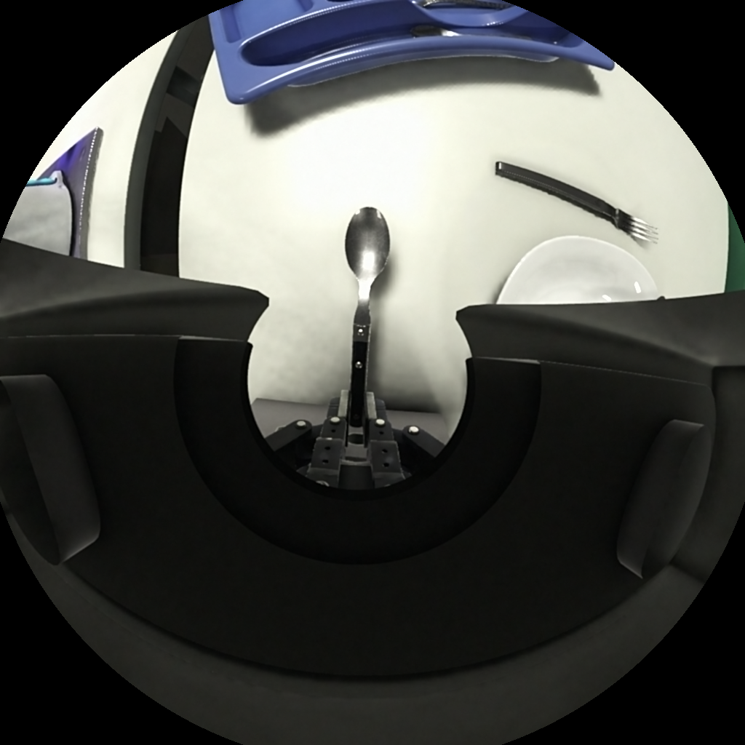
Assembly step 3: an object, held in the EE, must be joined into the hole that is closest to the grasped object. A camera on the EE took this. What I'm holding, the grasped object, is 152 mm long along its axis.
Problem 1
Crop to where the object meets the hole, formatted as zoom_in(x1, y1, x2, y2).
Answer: zoom_in(310, 360, 420, 470)
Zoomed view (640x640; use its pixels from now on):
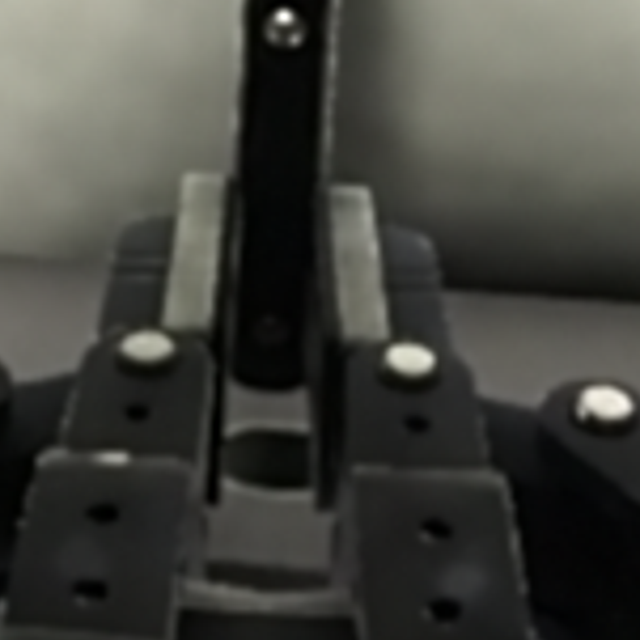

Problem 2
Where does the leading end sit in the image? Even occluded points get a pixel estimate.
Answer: [268, 390]

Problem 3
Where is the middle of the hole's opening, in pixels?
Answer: [278, 459]

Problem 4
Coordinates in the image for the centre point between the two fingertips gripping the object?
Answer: [276, 252]

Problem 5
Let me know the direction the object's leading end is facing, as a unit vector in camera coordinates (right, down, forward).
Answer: [-0.07, 0.91, 0.40]

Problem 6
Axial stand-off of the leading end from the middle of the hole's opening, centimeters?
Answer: 0.95 cm

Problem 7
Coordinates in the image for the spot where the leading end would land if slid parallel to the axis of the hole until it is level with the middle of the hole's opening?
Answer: [265, 448]

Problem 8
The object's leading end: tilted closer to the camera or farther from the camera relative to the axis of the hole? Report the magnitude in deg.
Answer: 0 degrees
